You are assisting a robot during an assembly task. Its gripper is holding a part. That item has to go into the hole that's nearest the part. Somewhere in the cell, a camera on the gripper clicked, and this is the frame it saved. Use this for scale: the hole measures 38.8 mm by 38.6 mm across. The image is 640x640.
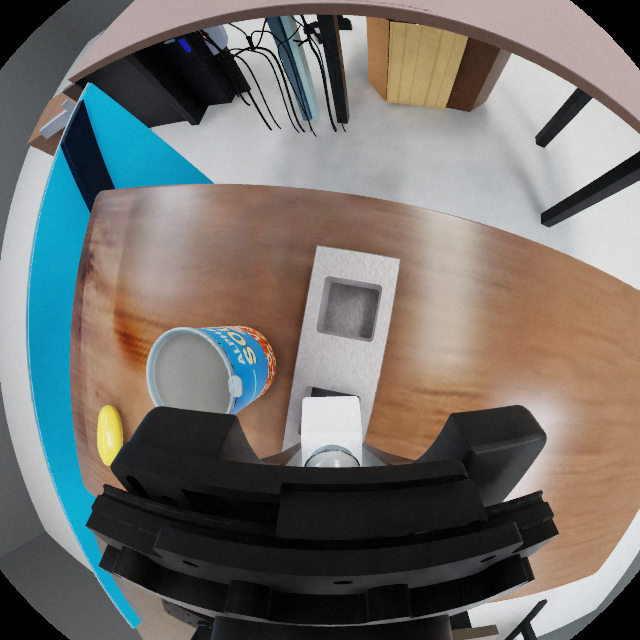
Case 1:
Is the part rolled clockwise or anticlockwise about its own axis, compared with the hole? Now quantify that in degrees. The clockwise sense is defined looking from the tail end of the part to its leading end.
Anticlockwise, 12°

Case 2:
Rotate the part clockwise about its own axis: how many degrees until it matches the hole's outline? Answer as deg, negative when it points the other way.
+12
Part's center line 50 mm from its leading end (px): [332, 457]
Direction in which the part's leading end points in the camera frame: [0.03, -0.03, 1.00]
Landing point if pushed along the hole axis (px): [331, 419]
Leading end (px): [331, 421]
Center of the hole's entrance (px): [328, 416]

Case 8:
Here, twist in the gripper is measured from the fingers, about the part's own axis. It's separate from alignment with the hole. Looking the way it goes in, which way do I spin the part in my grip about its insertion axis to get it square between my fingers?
Clockwise

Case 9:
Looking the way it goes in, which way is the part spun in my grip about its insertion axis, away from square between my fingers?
Counterclockwise
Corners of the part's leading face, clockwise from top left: [302, 396], [358, 395], [358, 444], [305, 445]
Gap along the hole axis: 4 mm

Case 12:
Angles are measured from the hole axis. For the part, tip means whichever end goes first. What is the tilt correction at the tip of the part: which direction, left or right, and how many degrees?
Right, 7°

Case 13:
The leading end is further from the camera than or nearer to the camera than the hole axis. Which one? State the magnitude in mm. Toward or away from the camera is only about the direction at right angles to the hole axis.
Further, 1 mm

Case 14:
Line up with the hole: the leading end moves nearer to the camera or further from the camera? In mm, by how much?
Nearer, 1 mm
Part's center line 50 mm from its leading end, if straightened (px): [320, 454]
